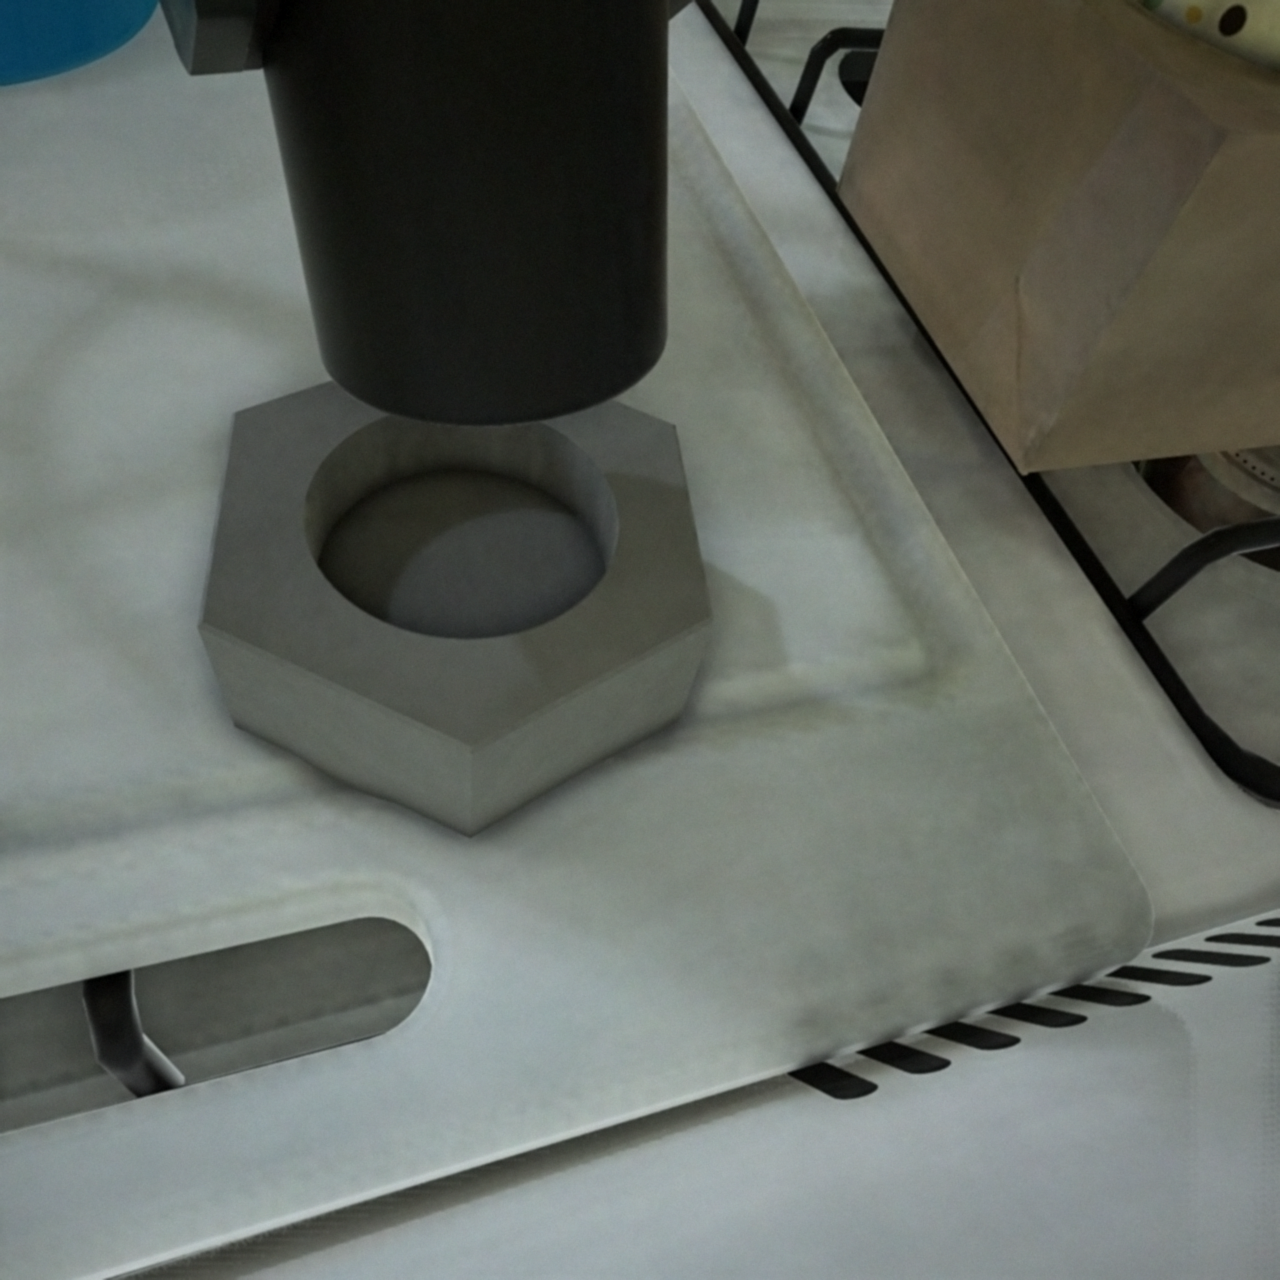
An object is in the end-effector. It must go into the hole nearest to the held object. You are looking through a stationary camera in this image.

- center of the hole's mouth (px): (465, 511)
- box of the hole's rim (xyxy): [304, 404, 618, 638]
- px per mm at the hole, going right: 7.2
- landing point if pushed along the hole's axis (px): (492, 497)
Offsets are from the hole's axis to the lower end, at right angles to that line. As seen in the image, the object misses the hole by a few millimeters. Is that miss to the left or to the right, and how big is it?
To the right, 3.7 mm
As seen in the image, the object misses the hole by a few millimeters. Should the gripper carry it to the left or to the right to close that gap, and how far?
To the left, 3.7 mm
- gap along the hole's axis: 26.3 mm
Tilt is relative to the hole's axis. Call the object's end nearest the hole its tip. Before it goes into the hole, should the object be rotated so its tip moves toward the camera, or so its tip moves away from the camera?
It should be rotated so its tip moves away from the camera.
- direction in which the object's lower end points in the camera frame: [0.00, 0.75, 0.66]
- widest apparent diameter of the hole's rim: 314 px
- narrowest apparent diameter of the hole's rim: 234 px
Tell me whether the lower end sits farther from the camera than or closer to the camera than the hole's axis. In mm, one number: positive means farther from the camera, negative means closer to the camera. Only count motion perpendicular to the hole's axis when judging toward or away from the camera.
2.8
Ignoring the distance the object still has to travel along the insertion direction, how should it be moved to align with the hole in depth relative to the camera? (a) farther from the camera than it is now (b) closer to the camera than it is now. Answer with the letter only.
b
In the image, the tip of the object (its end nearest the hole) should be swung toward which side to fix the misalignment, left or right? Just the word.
left
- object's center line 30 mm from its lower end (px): (468, 70)
